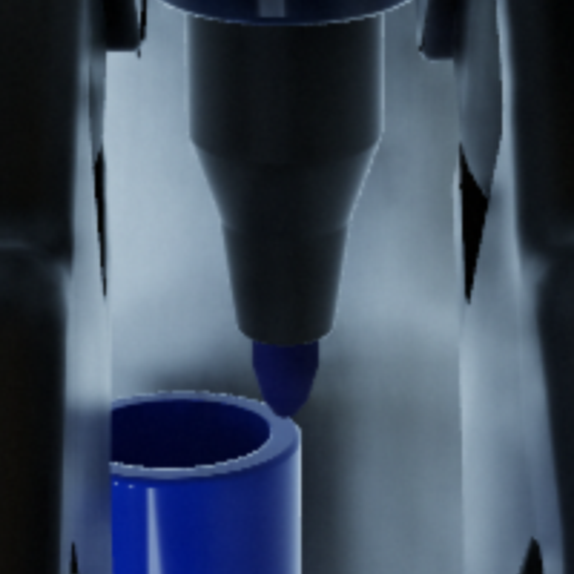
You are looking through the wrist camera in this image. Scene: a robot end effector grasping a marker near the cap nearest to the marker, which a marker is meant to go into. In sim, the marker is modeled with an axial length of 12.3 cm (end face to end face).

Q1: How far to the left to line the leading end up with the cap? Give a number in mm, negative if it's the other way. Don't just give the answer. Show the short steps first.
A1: Leading end at (285, 416), cap at (175, 432)
Gap along the axis ≈ 2.3 mm
Pushed straight in, it lands at (285, 449)
Its miss has a component of 110.5 px to the right
Scale that way ≈ 14.35 px/mm
Offset = 110.5 / 14.35 = 7.7 mm
Final answer: 7.7

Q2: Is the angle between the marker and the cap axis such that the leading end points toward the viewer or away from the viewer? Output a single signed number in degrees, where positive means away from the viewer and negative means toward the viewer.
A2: 10

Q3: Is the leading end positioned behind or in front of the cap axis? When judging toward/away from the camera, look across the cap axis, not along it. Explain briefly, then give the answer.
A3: Leading end at (285, 416), cap at (175, 432)
Gap along the axis ≈ 2.3 mm
Pushed straight in, it lands at (285, 449)
Its miss has a component of 18.6 px toward the viewer
Scale that way ≈ 5.17 px/mm
Offset = 18.6 / 5.17 = 3.6 mm
Final answer: In front
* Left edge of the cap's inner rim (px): (78, 434)
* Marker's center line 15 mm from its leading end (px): (285, 212)
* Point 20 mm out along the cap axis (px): (170, 152)
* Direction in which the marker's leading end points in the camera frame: [0.01, 0.97, 0.23]
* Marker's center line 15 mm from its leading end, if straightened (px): (283, 200)
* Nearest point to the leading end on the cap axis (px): (174, 400)
